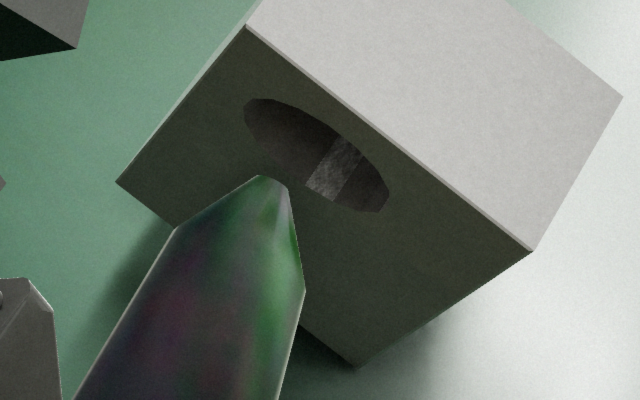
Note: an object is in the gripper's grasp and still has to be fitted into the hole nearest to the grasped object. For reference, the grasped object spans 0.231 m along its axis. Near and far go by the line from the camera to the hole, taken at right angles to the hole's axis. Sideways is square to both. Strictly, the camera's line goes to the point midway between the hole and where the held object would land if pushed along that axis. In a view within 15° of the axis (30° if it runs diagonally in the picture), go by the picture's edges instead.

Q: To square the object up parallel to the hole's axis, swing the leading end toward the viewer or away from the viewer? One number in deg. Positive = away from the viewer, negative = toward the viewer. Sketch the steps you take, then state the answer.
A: If it were straight, the object would be seen about 59° from end-on
It's seen about 62° from end-on
Its tail end leans 62 - 59 = 3° away from the viewer, so its leading end points toward the viewer
Answer: +3

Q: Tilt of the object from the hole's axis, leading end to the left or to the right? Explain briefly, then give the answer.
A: Leading end at [271, 184]
30 mm back along its center line: [223, 300]
If it were straight, that would be at [201, 284]
The difference has a component of 26.7 px to the right
At about 4.77 px/mm, that's 26.7 / 4.77 = 5.6 mm
Its tail end leans asin(5.6 / 30) = 11° that way, so its leading end points to the left
Answer: Left

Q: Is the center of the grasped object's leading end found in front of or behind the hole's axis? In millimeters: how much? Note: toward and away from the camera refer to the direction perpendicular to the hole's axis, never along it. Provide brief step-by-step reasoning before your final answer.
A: Leading end at [271, 184], hole at [316, 156]
Gap along the axis ≈ 13.1 mm
Pushed straight in, it lands at [300, 142]
Its miss has a component of 2.2 px toward the viewer
Scale that way ≈ 2.42 px/mm
Offset = 2.2 / 2.42 = 0.9 mm
Answer: In front, 0.9 mm

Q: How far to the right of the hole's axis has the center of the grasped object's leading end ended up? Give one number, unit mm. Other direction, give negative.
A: -4.5

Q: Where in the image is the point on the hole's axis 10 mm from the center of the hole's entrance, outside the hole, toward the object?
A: [294, 187]

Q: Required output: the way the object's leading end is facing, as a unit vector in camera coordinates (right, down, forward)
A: [0.33, -0.81, 0.48]

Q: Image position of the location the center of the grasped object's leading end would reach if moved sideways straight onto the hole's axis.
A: [287, 197]
